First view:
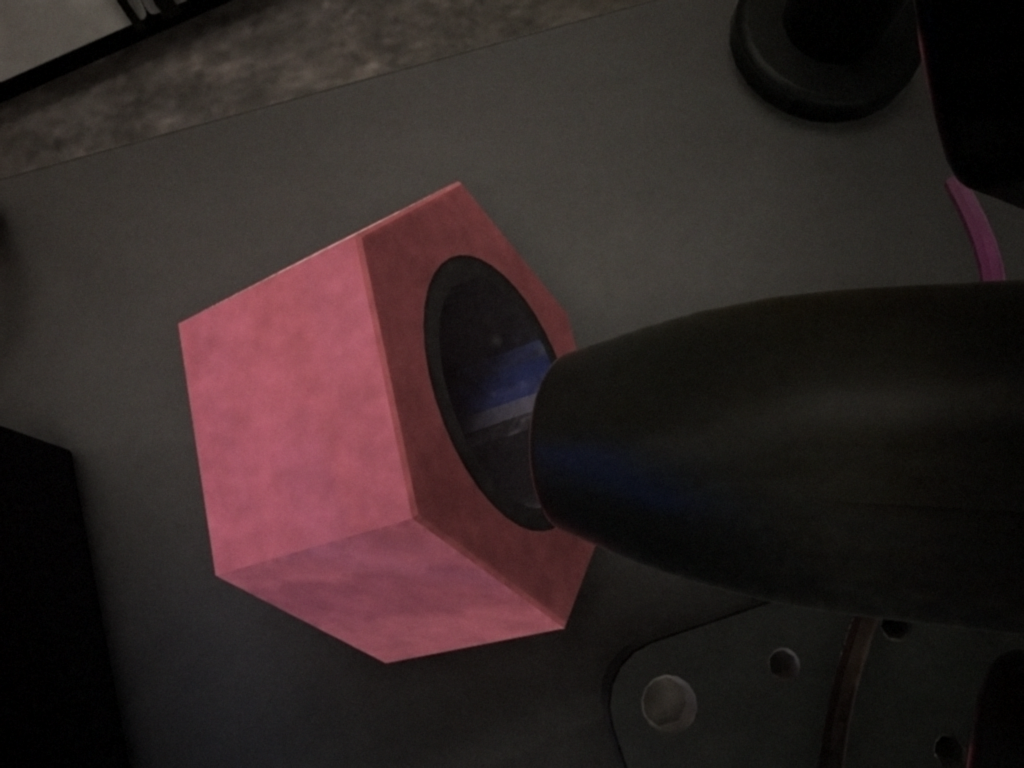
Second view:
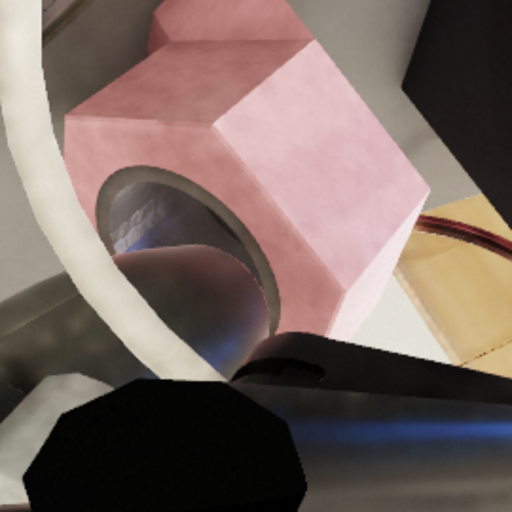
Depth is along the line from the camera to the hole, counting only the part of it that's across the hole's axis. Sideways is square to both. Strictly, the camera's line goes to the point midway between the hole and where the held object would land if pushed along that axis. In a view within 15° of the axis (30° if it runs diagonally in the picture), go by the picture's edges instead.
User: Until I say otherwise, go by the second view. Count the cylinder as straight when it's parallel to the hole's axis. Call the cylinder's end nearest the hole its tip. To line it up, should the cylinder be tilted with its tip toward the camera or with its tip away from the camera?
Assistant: Tilt it 16.0° with its tip toward the camera.

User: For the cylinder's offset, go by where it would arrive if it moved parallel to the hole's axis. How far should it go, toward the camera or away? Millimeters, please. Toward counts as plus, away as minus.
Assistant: -17.8 mm

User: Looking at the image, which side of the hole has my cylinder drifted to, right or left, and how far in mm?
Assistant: Right, 10.1 mm

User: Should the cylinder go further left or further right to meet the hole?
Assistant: left

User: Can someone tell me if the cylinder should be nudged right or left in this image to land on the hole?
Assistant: It should be nudged left.
